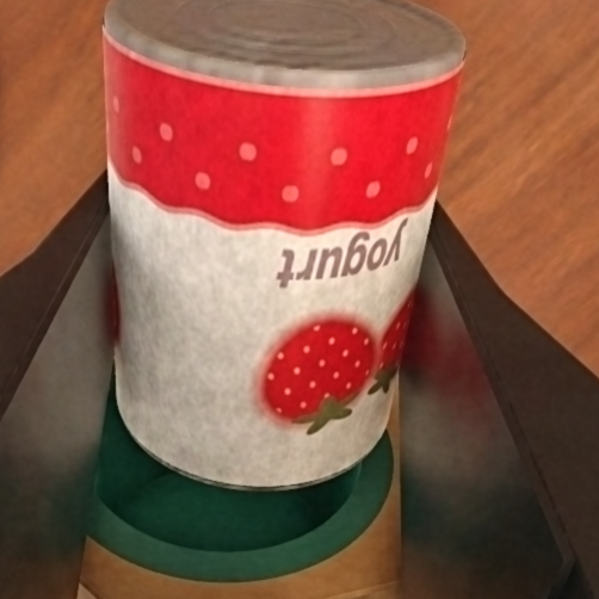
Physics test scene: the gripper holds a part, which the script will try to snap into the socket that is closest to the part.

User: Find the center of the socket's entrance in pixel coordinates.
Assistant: (223, 439)
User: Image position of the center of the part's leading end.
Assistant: (253, 395)
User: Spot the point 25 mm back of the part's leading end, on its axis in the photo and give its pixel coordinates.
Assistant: (265, 266)
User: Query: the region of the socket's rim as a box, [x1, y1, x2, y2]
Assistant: [82, 353, 360, 552]
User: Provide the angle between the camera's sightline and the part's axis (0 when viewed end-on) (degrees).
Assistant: 51
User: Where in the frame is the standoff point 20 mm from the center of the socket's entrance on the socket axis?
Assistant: (229, 349)
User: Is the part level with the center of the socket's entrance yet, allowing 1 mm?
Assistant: No
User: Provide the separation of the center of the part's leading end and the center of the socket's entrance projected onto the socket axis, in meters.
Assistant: 0.0108
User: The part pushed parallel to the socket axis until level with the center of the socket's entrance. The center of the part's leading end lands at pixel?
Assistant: (249, 442)
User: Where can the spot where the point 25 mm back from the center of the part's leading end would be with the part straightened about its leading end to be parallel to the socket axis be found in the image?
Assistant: (265, 269)
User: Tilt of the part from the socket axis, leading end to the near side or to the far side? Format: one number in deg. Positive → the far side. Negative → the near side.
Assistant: -2
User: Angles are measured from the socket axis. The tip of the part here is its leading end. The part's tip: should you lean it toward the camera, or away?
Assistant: away
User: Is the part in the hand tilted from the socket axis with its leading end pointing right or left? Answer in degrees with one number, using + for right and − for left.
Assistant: 0
